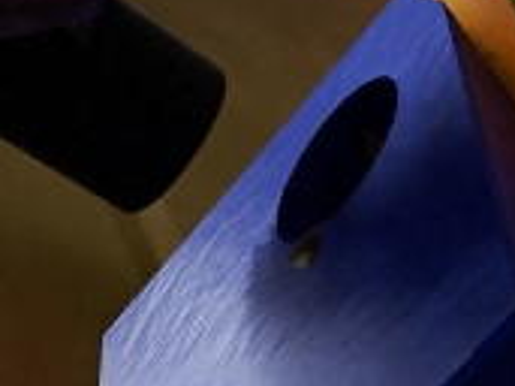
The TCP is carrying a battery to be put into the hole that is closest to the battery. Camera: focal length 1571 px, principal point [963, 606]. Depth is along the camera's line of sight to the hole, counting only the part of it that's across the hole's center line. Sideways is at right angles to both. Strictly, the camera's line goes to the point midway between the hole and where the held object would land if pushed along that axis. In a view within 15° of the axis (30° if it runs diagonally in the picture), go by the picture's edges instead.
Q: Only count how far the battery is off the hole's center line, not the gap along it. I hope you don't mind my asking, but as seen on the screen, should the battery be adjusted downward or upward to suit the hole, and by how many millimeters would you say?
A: Upward, 6.0 mm
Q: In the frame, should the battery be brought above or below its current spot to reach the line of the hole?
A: Above
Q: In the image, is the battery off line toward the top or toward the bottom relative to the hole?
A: Toward the bottom
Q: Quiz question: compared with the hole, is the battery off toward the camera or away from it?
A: Away from it
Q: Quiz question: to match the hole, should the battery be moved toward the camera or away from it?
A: Toward it
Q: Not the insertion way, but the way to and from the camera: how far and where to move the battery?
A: 5.2 mm closer to the camera
